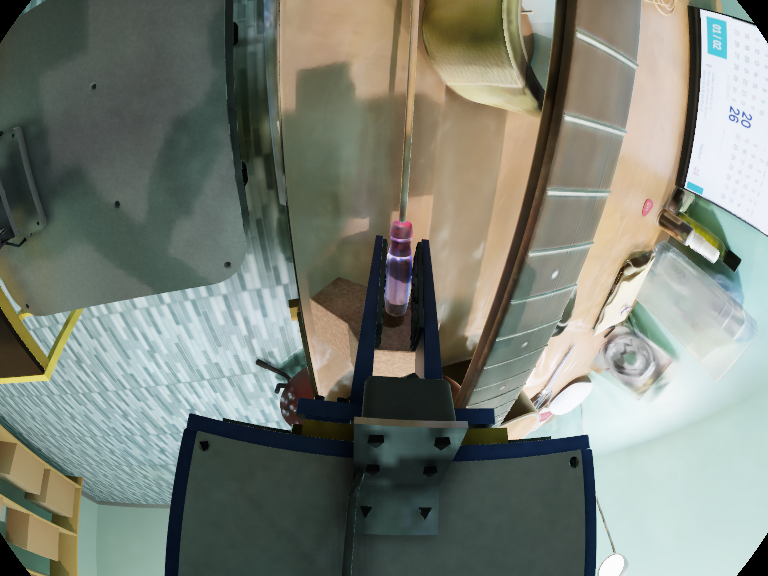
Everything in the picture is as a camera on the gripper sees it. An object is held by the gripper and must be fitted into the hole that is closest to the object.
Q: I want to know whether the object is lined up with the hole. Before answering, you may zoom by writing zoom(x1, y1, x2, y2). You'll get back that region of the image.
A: zoom(330, 240, 470, 380)
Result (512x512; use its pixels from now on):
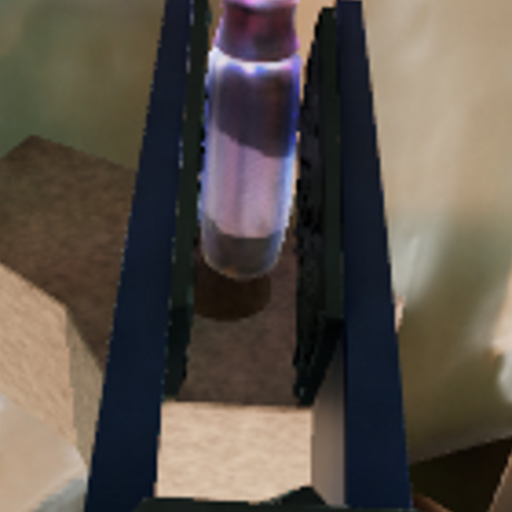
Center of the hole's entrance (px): (225, 287)
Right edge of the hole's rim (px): (273, 290)
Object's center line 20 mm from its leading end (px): (248, 157)
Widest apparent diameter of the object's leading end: 75 px
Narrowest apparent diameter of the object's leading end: 42 px
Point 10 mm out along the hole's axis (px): (227, 241)
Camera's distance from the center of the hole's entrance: 18.8 cm
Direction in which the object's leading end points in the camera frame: [-0.04, 0.86, 0.51]
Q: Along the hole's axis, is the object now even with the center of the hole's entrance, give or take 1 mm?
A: Yes
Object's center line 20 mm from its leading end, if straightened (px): (245, 167)
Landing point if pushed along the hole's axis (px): (240, 265)
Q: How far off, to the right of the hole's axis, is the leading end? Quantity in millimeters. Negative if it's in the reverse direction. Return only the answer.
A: 2.2
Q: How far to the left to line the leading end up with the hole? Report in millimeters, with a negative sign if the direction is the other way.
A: 2.2
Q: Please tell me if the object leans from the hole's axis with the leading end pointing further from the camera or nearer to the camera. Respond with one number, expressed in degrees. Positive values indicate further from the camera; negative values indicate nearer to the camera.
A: -8.0
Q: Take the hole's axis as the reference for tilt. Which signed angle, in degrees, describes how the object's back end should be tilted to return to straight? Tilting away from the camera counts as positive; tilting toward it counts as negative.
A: -8.0°
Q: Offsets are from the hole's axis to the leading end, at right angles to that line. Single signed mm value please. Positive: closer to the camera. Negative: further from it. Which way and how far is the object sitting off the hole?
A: -5.6
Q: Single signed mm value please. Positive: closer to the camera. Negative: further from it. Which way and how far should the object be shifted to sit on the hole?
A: 5.6
